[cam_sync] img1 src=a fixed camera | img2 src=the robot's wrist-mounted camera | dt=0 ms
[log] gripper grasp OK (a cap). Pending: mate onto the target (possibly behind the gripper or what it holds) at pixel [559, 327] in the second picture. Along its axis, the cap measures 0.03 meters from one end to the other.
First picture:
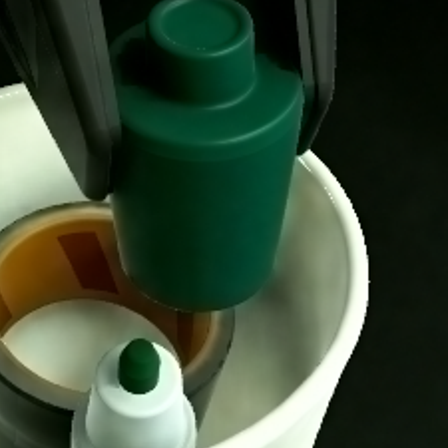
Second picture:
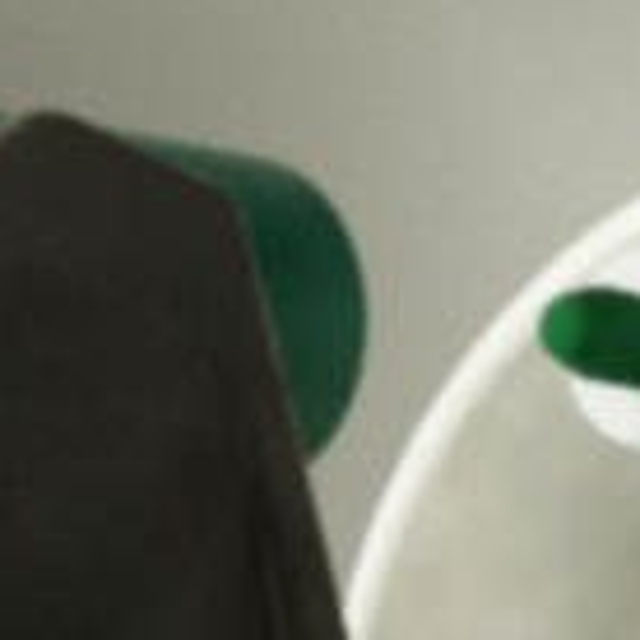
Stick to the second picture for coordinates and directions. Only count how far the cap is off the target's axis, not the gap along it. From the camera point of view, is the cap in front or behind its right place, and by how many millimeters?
Behind, 6.2 mm

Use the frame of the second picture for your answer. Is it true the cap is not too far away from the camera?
No

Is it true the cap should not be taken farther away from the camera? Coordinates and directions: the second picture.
Yes

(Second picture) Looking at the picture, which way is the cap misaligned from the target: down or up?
Down

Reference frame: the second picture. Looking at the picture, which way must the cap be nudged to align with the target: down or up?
Up

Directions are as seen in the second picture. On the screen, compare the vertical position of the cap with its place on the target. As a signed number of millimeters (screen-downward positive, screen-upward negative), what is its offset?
+0.9 mm
